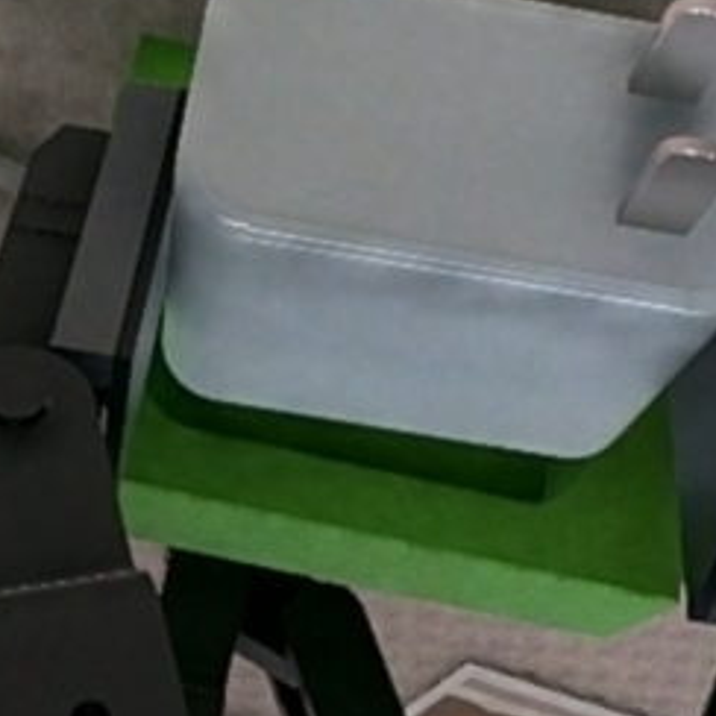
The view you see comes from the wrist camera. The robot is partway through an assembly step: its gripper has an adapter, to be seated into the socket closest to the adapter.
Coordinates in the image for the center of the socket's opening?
(381, 344)
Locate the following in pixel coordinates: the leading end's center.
(404, 313)
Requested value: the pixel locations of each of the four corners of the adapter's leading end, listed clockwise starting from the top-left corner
(198, 162), (637, 239), (618, 470), (152, 392)
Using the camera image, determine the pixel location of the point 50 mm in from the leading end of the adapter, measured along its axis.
(484, 133)
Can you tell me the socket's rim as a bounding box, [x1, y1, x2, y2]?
[129, 178, 611, 515]
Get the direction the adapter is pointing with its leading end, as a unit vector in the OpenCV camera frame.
[-0.16, 0.43, 0.89]
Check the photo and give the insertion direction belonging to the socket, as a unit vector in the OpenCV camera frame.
[-0.22, 0.40, 0.89]
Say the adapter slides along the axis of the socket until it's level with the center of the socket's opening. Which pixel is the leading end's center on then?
(381, 345)
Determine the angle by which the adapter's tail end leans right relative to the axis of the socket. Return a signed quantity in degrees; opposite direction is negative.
-4
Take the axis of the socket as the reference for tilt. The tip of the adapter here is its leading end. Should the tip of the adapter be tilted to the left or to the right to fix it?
The tip should be tilted to the left.
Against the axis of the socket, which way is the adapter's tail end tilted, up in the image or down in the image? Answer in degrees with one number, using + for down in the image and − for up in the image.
-1
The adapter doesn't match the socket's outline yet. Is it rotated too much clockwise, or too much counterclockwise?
It's rotated too much counterclockwise.
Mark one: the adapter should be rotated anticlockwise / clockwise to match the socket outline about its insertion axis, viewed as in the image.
clockwise
